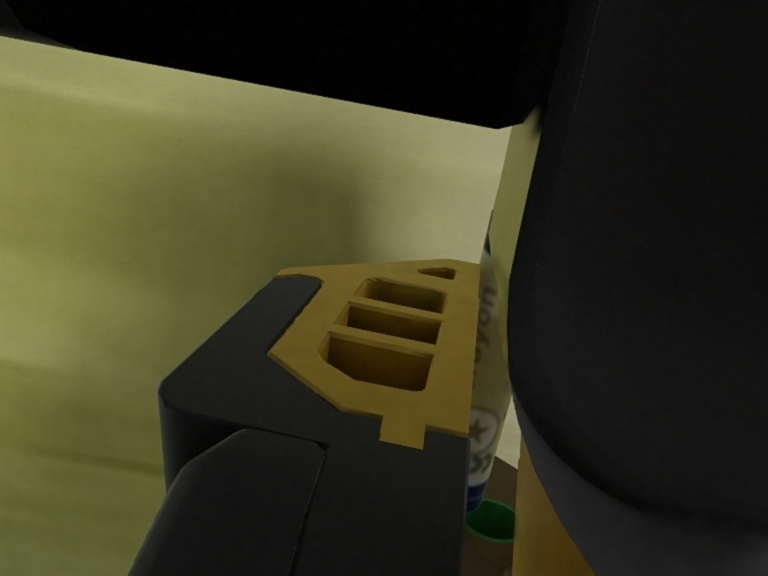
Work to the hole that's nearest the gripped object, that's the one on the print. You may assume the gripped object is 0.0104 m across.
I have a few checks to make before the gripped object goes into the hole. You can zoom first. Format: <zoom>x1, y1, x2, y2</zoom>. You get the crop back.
<zoom>290, 226, 640, 576</zoom>
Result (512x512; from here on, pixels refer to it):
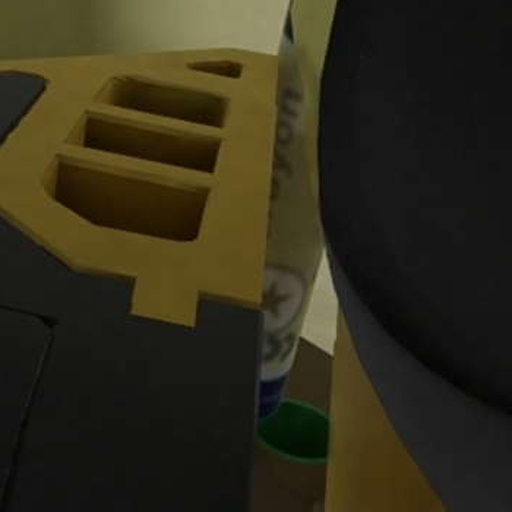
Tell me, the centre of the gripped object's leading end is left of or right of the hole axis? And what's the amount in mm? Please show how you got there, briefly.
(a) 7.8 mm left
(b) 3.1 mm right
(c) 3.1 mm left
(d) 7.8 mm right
Leading end at (238, 399), hole at (295, 429)
Gap along the axis ≈ 3.9 mm
Pushed straight in, it lands at (231, 425)
Its miss has a component of 62.6 px left
Scale that way ≈ 7.98 px/mm
Offset = 62.6 / 7.98 = 7.8 mm
Answer: a
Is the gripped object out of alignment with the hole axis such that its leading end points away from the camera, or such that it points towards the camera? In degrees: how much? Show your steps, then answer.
Leading end at (238, 399)
30 mm back along its center line: (290, 198)
If it were straight, that would be at (291, 182)
The difference has a component of 13.7 px towards the camera
At about 3.11 px/mm, that's 13.7 / 3.11 = 4.4 mm
Its rear end leans asin(4.4 / 30) = 8° that way, so its leading end points away from the camera
Answer: 8° away
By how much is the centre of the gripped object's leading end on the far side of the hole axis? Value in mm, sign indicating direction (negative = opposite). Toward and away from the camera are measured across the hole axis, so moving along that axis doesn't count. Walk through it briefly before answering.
Leading end at (238, 399), hole at (295, 429)
Gap along the axis ≈ 3.9 mm
Pushed straight in, it lands at (231, 425)
Its miss has a component of 15.4 px towards the camera
Scale that way ≈ 4.39 px/mm
Offset = 15.4 / 4.39 = 3.5 mm
Answer: -3.5
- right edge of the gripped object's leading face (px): (277, 411)
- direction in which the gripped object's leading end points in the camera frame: [-0.16, 0.88, 0.44]
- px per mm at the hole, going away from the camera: 4.3
